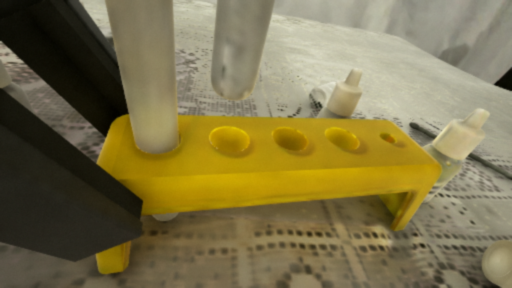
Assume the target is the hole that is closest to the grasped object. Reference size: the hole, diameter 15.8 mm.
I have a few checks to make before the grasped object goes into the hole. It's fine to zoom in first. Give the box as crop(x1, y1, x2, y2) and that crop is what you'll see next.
crop(50, 0, 310, 260)
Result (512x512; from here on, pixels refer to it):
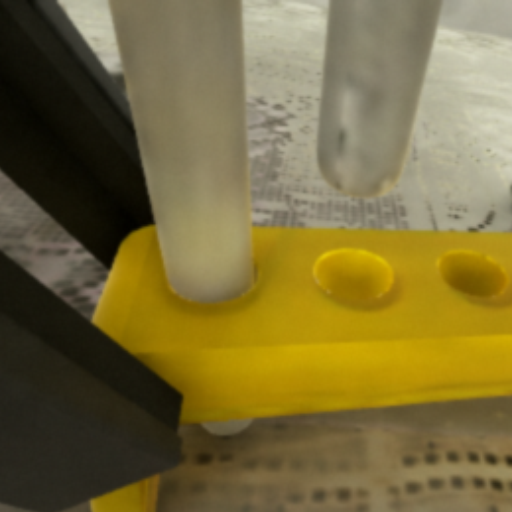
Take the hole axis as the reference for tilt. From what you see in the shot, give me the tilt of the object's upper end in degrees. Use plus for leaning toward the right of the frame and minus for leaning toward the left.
2°
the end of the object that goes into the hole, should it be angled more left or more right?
right
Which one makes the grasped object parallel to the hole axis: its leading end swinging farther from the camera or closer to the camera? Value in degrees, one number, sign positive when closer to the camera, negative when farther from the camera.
0
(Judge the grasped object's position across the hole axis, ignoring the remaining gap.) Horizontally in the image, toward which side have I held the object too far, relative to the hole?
The left.
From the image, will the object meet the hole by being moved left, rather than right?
No
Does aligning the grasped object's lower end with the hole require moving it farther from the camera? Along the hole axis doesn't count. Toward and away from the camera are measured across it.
no
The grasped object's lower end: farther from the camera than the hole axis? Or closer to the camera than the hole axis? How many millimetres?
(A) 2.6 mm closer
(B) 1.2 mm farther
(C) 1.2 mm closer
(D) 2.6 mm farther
B
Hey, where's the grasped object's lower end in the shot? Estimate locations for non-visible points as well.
(356, 184)
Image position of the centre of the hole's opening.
(354, 272)
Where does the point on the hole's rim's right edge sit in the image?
(392, 277)
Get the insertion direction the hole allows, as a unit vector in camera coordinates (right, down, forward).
[-0.18, 0.76, 0.62]
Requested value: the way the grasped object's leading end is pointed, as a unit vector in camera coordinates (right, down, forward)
[-0.21, 0.76, 0.61]
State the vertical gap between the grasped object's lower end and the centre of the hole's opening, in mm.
19.7
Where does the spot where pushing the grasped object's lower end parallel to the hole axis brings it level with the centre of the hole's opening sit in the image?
(346, 267)
